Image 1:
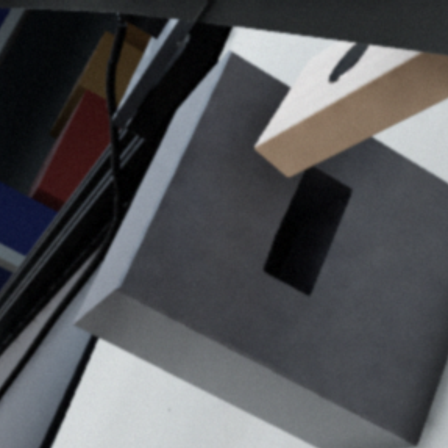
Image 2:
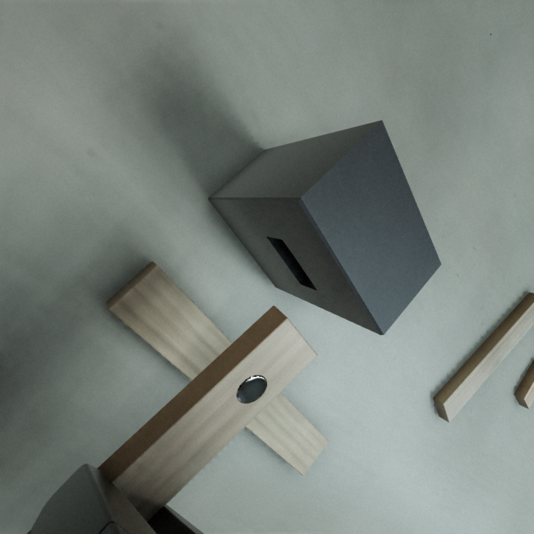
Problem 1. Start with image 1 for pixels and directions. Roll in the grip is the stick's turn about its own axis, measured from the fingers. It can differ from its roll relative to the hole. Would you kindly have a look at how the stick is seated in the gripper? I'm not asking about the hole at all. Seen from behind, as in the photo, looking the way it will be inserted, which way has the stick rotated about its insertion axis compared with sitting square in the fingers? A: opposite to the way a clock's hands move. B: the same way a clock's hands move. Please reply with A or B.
B
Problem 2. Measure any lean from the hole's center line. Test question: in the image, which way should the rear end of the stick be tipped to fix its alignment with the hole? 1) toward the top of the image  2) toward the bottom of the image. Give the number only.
1
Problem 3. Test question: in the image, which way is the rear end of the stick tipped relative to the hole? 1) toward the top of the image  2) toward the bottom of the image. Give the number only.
2
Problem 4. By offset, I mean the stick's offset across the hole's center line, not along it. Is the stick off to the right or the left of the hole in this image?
The left
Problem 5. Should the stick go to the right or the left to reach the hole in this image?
The right
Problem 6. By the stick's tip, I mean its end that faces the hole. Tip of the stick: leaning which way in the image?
Left
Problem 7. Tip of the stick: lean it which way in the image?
Right
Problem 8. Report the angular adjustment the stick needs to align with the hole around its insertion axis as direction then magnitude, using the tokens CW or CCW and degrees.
CCW 8
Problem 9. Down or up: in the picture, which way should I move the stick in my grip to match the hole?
down
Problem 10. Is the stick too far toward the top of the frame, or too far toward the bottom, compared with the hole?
Too far toward the top
